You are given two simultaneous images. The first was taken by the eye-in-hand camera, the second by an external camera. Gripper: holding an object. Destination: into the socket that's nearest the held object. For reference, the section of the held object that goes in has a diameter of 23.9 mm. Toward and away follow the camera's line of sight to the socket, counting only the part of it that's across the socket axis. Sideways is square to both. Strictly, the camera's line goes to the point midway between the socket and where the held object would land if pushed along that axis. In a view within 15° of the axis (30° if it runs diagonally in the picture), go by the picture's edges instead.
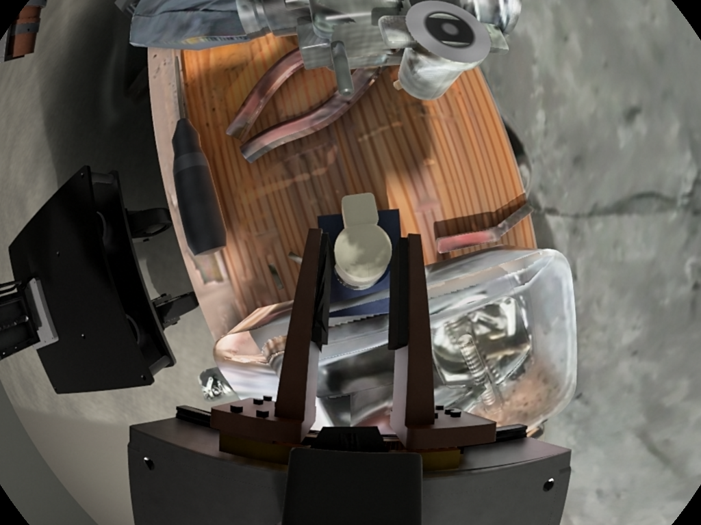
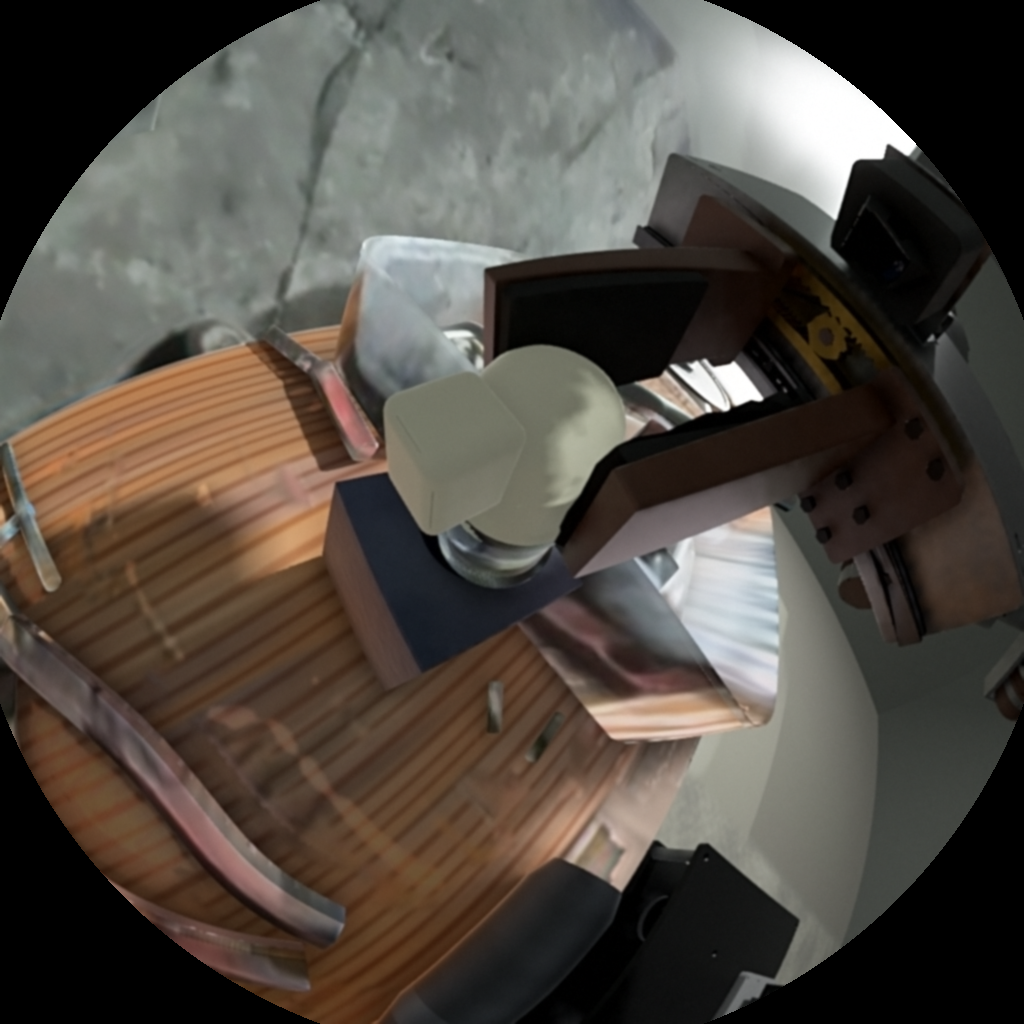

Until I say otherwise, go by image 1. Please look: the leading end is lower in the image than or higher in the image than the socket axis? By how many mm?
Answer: 1.1 mm lower
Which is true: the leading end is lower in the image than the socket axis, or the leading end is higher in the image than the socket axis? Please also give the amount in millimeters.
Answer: 1.1 mm lower
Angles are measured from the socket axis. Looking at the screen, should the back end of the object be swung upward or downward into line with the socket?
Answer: downward
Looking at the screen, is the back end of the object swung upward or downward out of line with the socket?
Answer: upward
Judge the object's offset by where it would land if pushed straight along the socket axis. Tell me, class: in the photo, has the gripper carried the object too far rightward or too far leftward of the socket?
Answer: It has carried it too far leftward.
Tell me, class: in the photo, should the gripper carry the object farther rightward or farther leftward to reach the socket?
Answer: It should carry it farther rightward.
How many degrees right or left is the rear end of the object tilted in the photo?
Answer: 2° right.
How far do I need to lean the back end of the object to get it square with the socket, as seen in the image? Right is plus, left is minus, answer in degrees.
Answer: -2°
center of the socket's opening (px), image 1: [366, 261]
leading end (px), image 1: [358, 265]
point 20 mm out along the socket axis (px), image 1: [368, 267]
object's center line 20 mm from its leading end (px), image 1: [360, 257]
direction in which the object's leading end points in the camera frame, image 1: [-0.02, 0.17, 0.99]
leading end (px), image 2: [496, 532]
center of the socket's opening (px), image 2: [474, 528]
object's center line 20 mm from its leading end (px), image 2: [519, 481]
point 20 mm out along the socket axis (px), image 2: [520, 475]
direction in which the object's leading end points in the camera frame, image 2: [-0.22, 0.47, 0.86]
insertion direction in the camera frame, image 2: [-0.49, 0.51, 0.71]
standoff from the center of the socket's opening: 4.9 mm
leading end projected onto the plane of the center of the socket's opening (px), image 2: [485, 543]
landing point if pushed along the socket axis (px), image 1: [358, 263]
